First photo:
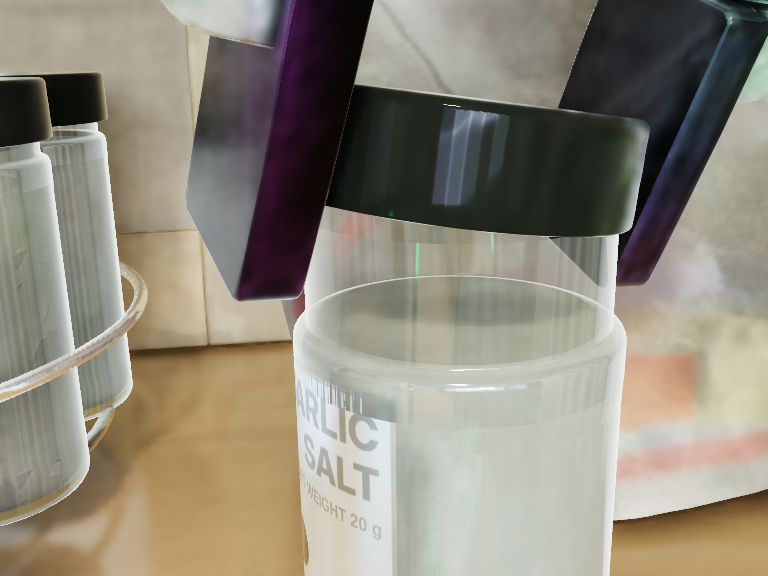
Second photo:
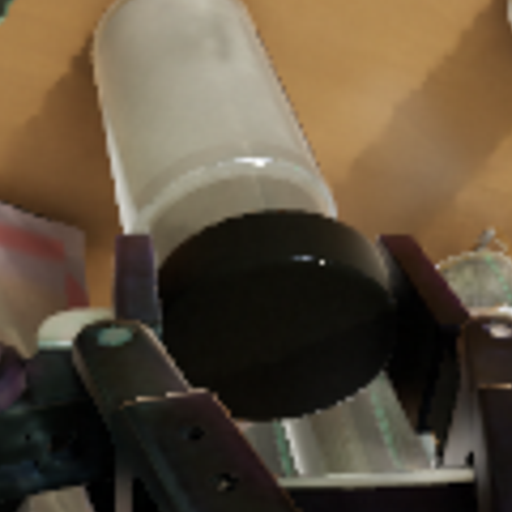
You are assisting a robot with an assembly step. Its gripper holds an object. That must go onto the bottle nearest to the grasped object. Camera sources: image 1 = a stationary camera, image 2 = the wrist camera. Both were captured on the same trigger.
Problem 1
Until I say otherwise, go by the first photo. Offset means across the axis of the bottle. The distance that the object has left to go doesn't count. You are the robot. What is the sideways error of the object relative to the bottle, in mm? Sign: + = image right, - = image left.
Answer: -1.8 mm
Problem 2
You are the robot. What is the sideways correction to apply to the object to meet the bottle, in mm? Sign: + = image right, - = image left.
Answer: +1.8 mm
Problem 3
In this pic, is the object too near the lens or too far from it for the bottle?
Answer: Too near
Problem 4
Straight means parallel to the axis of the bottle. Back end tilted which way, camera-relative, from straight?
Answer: Away from the camera.
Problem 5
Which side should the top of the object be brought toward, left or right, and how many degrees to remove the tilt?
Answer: Left, 8°
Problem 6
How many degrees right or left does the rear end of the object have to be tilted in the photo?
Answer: 8° left.
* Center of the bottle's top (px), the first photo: [457, 313]
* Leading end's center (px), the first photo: [443, 198]
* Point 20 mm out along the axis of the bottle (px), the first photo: [458, 160]
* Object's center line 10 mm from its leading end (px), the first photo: [454, 116]
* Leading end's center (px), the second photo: [269, 300]
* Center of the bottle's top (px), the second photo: [235, 246]
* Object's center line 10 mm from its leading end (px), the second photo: [274, 341]
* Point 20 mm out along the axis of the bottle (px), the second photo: [258, 323]
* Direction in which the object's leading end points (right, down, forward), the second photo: [0.03, -0.67, 0.75]
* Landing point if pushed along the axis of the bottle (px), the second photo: [250, 241]
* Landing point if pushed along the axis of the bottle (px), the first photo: [442, 319]
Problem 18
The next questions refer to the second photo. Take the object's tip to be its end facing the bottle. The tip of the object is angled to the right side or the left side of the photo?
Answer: It is angled to the right side.
